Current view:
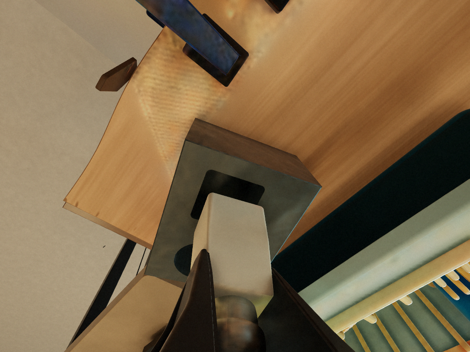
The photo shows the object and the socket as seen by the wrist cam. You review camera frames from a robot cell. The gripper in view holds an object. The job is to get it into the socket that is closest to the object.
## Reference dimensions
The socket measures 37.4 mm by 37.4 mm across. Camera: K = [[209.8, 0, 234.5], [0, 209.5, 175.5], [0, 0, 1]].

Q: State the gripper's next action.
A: Shift the object 11.7 mm toward the camera. Then guide it straight in.

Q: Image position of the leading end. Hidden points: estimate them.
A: (228, 220)

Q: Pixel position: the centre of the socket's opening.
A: (226, 202)

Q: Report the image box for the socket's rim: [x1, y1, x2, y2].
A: [189, 168, 266, 231]

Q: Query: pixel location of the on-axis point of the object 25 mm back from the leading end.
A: (228, 251)

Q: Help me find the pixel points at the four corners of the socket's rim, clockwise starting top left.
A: (207, 168), (266, 187), (242, 231), (189, 217)

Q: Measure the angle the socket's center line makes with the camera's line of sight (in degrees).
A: 35.1°

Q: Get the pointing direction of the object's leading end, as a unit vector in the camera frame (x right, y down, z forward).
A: [-0.04, -0.46, 0.89]

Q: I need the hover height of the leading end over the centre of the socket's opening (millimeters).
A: 3.3 mm

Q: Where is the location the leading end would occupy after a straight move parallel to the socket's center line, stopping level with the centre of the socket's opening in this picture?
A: (227, 217)

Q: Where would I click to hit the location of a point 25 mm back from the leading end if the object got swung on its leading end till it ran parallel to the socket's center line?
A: (229, 251)
